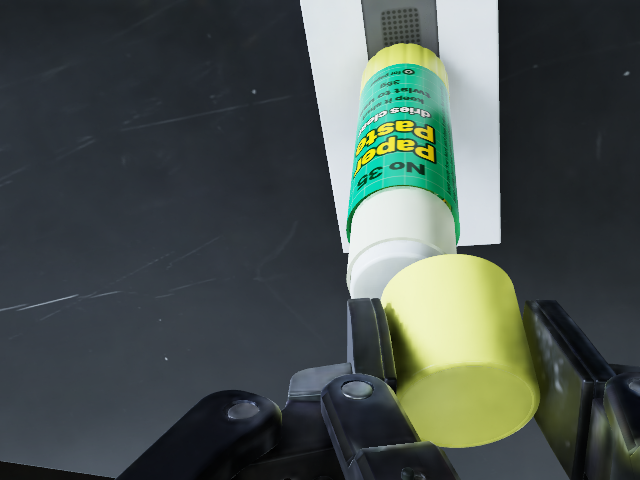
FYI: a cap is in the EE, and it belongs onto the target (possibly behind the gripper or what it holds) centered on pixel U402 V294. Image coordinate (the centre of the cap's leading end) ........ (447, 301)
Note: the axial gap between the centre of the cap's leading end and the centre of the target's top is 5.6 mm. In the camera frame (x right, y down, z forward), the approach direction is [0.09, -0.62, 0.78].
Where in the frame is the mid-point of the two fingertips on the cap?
(448, 340)
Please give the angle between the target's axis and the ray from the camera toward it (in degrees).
42.3°
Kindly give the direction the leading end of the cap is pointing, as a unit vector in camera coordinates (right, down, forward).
[0.00, -0.67, 0.74]
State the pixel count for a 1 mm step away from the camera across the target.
3.1
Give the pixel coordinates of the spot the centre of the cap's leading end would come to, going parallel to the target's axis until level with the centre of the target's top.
(446, 285)
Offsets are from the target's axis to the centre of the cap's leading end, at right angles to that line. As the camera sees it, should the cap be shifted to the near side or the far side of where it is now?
the far side
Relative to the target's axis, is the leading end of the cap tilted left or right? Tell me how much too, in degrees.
left, 4.9°
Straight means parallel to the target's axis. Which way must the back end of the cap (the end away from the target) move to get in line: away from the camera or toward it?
Toward it
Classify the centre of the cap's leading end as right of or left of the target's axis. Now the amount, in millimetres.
right, 10.3 mm
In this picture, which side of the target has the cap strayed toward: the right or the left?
It has strayed toward the right.
